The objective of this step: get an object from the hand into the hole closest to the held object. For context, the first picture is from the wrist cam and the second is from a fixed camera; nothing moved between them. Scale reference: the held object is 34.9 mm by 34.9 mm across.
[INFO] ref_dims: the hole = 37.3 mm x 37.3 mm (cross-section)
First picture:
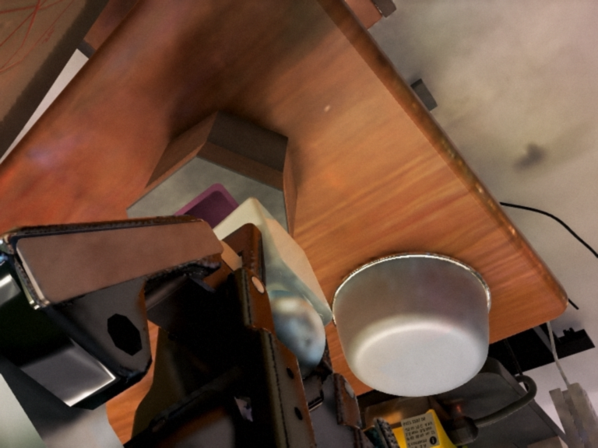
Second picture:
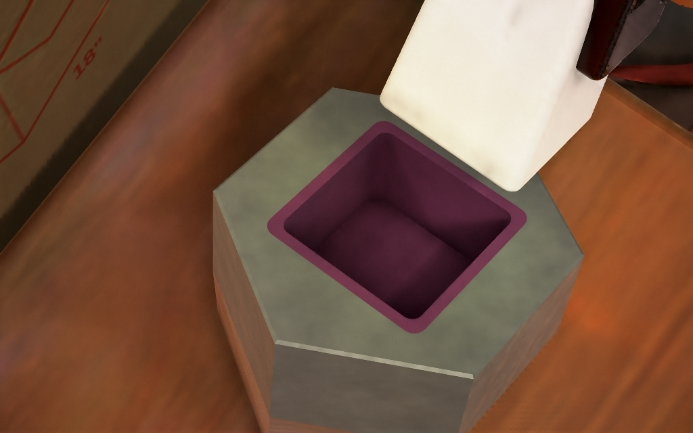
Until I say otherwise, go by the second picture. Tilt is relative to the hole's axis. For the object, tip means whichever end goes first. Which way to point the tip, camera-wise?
Away from the camera.

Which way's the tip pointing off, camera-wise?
Toward the camera.

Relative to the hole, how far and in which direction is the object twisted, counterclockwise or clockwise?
It's twisted 2.4° counterclockwise.

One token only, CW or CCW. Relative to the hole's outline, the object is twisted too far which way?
CCW

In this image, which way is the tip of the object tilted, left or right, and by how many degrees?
Left, 8.3 degrees

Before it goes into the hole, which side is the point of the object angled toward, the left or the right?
It's angled toward the left.

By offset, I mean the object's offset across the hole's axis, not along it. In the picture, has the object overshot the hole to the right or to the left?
It has overshot to the right.

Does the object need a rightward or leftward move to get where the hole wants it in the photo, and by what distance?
Leftward, 13.5 mm

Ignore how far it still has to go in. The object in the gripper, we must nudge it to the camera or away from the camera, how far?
To the camera, 13.6 mm.

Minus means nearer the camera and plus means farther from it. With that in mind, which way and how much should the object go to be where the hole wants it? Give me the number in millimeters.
-13.6 mm

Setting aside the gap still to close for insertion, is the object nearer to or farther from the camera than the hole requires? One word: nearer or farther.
farther
